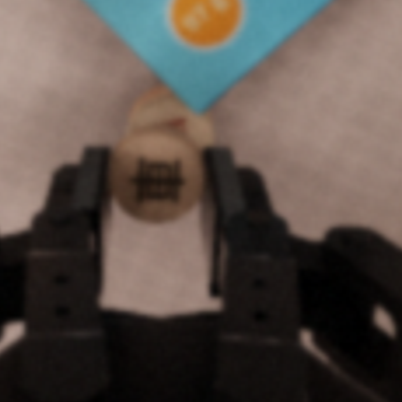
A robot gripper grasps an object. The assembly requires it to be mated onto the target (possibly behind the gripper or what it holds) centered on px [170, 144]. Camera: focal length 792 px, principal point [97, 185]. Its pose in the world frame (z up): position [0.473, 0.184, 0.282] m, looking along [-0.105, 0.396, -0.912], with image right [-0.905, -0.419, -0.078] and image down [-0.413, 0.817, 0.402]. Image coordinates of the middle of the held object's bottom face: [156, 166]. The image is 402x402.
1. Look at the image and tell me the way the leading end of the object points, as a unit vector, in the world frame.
[0.01, 0.04, -1.00]
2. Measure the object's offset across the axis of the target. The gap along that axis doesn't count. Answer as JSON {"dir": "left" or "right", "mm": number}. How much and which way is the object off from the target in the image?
{"dir": "left", "mm": 3.8}
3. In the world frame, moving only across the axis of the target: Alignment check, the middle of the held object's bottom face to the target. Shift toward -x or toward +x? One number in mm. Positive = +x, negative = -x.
-3.5
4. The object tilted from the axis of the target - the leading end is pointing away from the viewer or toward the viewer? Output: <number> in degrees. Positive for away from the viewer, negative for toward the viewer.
1.8
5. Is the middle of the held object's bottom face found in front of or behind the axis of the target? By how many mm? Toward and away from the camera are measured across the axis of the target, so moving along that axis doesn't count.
0.3 mm in front
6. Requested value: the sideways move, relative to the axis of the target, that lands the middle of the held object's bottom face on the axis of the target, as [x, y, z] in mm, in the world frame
[-3.5, -1.4, 0.0]
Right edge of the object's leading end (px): [203, 166]
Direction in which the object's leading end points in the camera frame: [0.06, -0.37, 0.93]
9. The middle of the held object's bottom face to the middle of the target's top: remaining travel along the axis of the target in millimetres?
Hard to tell from this far: about 13 to 36 mm. A closer look would help.
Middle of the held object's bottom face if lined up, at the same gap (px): [170, 167]
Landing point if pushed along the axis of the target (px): [156, 143]
